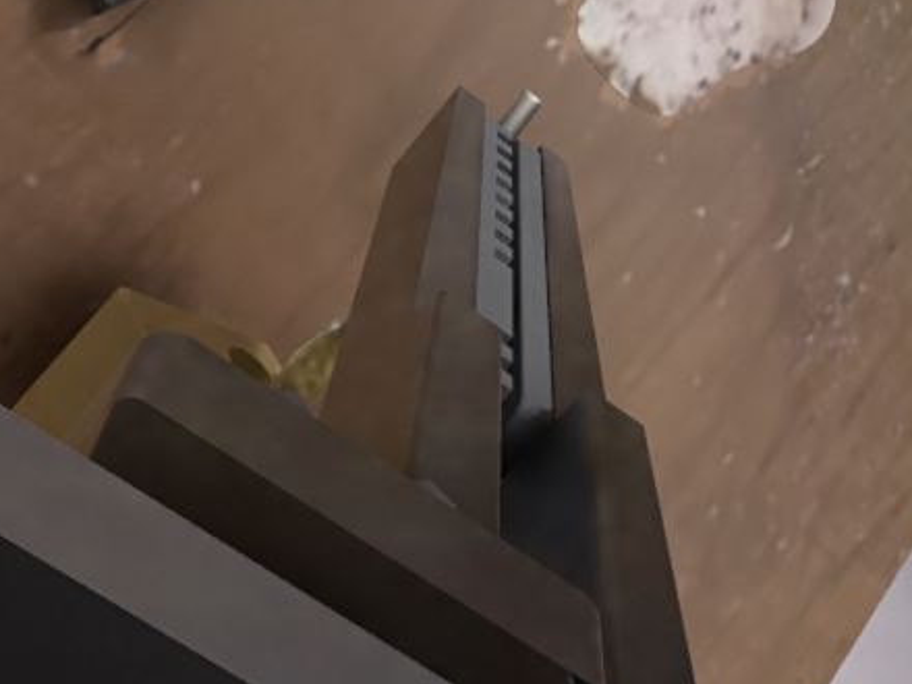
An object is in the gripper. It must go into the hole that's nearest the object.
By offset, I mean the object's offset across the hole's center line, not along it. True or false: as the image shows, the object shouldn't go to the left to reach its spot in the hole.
False
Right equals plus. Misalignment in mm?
5.9 mm
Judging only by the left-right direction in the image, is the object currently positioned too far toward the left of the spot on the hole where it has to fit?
No
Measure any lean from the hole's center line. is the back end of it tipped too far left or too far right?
left
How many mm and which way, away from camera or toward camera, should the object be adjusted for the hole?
3.6 mm away from the camera.
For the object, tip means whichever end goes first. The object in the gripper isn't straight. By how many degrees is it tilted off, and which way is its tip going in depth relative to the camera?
2°, tip away from the camera
